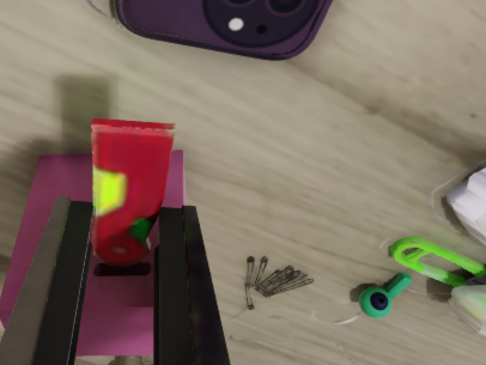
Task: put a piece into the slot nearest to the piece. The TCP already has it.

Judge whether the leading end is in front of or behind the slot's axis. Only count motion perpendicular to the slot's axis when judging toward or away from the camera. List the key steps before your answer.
Leading end at (120, 262), slot at (122, 269)
Gap along the axis ≈ 6.4 mm
Pushed straight in, it lands at (122, 273)
Its miss has a component of 3.6 px toward the viewer
Scale that way ≈ 2.26 px/mm
Offset = 3.6 / 2.26 = 1.6 mm
Final answer: In front
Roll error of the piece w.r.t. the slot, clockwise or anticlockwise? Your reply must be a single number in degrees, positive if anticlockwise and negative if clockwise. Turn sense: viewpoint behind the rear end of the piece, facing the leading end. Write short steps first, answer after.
Across its leading end, its midline runs from (106, 262) to (133, 263)
Matched to the slot, that would run from (106, 261) to (133, 263)
So it's rolled about 2° anticlockwise
Final answer: 2
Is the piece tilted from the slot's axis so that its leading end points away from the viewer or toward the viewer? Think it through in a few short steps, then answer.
Leading end at (120, 262)
50 mm back along its center line: (127, 173)
If it were straight, that would be at (100, 165)
The difference has a component of 12.3 px toward the viewer
At about 2.29 px/mm, that's 12.3 / 2.29 = 5.4 mm
Its rear end leans asin(5.4 / 50) = 6° that way, so its leading end points away from the viewer
Final answer: Away
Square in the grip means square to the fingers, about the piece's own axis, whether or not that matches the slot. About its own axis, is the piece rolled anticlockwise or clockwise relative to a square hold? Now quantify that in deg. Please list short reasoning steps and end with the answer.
Across its leading end, its midline runs from (106, 262) to (133, 263)
Square in the fingers, that would run from (106, 261) to (133, 263)
So it's rolled about 2° anticlockwise
Final answer: Anticlockwise, 2°
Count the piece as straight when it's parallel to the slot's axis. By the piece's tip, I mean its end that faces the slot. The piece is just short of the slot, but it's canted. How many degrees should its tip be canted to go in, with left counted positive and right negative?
-9°
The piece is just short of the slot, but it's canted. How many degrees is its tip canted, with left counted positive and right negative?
+9°
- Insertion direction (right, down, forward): [0.08, 0.78, 0.62]
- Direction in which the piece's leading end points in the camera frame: [-0.09, 0.74, 0.67]
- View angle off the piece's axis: 31°
